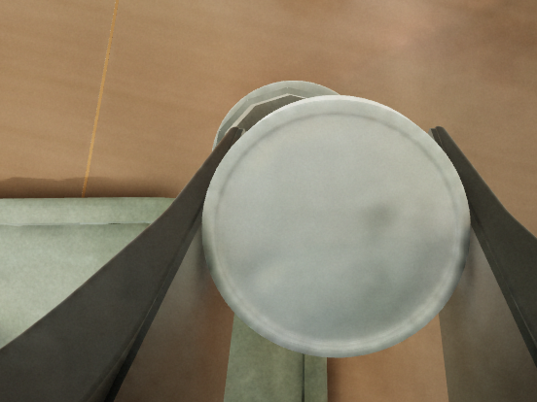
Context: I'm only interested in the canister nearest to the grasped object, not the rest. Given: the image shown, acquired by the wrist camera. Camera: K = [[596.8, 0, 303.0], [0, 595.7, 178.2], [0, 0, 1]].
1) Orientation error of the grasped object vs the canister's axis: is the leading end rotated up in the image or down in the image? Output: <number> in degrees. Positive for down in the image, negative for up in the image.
-5

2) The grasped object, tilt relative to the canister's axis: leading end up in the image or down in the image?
up

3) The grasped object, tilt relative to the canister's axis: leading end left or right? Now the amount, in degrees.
0 degrees

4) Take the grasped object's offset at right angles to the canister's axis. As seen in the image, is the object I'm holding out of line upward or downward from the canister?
downward

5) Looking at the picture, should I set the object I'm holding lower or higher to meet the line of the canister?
higher

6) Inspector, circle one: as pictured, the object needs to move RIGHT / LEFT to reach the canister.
Left

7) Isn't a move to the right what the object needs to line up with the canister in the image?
No

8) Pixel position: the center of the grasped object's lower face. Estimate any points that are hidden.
(334, 215)

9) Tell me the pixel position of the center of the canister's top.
(290, 167)

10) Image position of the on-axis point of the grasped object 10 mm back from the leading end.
(334, 231)

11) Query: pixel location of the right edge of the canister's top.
(369, 168)

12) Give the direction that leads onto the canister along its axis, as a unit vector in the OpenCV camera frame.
[0.05, -0.10, 0.99]

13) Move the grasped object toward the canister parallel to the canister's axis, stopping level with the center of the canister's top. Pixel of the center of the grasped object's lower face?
(333, 193)

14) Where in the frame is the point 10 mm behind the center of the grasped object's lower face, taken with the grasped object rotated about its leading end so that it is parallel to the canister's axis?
(334, 225)

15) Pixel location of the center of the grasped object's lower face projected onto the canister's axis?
(277, 182)
